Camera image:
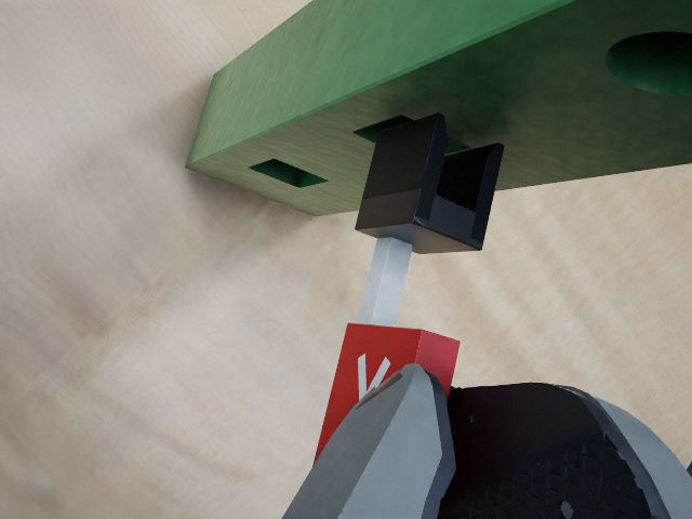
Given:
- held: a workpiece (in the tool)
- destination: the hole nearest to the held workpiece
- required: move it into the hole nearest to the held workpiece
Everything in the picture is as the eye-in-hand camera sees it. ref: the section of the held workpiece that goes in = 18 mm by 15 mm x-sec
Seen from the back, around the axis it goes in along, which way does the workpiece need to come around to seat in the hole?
Counterclockwise

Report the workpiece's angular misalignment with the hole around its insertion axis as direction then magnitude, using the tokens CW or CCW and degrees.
CW 2

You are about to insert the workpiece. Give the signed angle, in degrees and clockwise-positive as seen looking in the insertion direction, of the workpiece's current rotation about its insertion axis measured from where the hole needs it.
+2°

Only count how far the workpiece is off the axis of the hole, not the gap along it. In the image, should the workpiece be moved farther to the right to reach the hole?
No

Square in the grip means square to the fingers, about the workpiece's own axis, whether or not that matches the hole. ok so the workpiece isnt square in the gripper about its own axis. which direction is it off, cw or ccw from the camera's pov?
cw

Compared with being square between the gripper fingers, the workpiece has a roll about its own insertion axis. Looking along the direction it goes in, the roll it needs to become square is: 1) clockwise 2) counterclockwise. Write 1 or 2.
2

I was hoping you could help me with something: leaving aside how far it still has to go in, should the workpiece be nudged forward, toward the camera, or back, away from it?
back

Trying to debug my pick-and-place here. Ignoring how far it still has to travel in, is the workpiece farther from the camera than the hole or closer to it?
Closer
